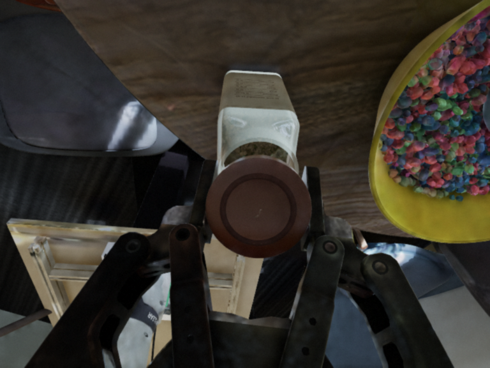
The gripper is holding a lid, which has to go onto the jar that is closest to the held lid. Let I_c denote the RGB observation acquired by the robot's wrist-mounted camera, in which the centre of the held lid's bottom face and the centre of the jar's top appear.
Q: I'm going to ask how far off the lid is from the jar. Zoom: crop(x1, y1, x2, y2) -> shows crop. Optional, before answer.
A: crop(180, 120, 370, 310)
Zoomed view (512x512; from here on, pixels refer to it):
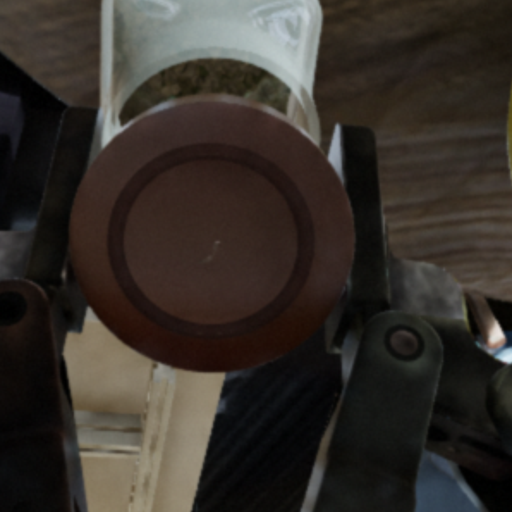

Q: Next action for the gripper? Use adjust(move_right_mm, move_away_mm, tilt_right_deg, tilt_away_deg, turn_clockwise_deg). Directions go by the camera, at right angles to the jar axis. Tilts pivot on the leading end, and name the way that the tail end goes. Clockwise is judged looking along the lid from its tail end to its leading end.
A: adjust(1.1, -7.9, 2, 23, 0)

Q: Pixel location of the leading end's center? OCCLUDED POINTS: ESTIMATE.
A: [211, 221]

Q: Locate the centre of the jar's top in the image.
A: [211, 145]

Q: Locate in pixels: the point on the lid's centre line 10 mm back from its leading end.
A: [210, 239]

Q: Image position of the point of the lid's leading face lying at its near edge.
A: [202, 92]

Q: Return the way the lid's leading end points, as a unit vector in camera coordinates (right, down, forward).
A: [0.06, -0.22, 0.97]

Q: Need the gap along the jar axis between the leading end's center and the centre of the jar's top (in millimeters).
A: 11

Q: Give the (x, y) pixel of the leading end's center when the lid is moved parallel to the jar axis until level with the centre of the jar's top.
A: [208, 182]
